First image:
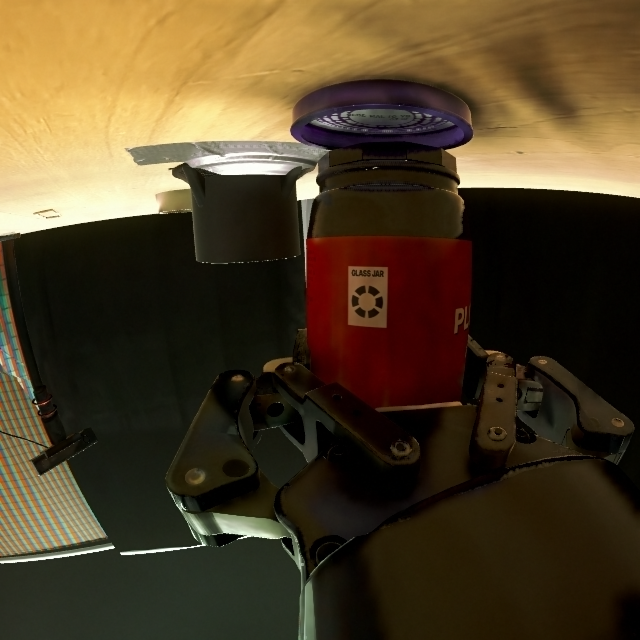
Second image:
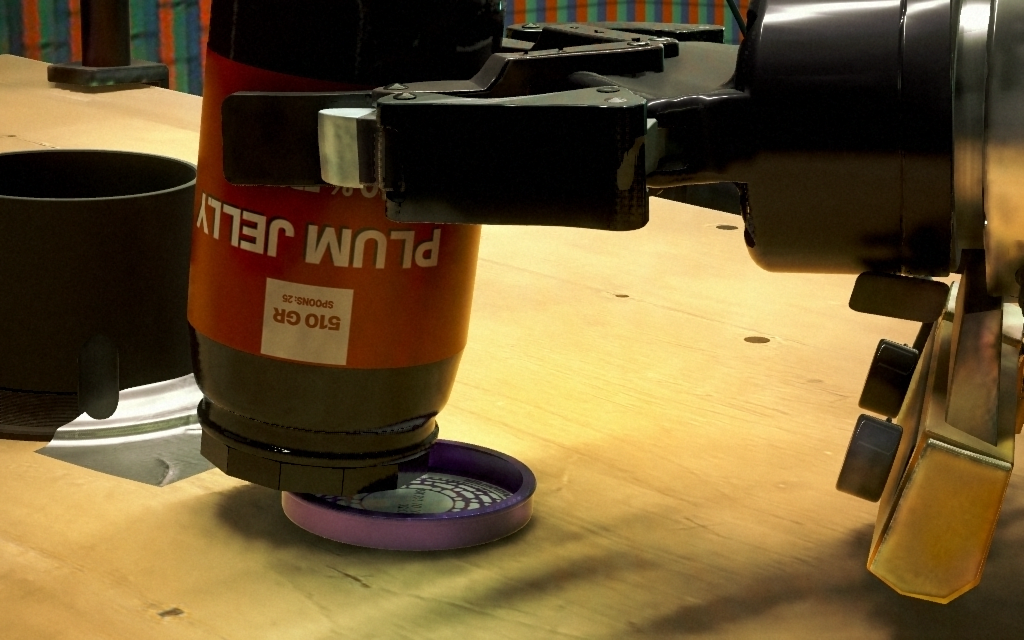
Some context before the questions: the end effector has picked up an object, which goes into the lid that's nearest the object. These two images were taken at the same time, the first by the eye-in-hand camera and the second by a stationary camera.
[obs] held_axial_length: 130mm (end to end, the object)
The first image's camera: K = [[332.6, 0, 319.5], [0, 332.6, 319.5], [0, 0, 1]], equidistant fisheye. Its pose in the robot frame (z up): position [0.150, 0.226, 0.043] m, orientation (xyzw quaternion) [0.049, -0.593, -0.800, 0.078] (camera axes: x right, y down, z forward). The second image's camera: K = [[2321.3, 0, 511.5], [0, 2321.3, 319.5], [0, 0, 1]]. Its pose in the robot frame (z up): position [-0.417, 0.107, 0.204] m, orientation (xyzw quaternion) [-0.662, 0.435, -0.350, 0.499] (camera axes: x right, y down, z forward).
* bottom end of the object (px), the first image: (387, 160)
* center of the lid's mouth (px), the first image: (381, 134)
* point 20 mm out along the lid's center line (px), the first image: (382, 186)
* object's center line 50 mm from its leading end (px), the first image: (388, 273)
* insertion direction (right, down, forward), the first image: [-0.01, -0.96, -0.29]
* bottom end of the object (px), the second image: (315, 455)
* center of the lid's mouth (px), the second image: (408, 476)
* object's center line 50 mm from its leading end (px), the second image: (333, 269)
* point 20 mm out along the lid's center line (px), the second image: (410, 402)
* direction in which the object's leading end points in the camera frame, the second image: [-0.12, 0.96, 0.27]
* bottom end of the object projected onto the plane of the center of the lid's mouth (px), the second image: (315, 475)
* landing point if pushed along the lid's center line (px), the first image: (386, 148)
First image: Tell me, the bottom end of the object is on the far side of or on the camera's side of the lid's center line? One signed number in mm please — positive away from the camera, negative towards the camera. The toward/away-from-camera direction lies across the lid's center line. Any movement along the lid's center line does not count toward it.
24.1
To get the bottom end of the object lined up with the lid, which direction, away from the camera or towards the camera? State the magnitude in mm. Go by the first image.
towards, 24.1 mm
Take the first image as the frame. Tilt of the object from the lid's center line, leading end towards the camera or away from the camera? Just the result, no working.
away
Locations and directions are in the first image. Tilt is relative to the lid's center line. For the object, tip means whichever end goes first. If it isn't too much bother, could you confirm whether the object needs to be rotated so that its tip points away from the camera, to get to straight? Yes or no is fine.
No
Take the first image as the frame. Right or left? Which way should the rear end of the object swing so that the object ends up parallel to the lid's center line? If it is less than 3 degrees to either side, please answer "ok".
ok
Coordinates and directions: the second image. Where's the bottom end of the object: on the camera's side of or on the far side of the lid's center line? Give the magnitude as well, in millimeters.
camera's side, 0.3 mm
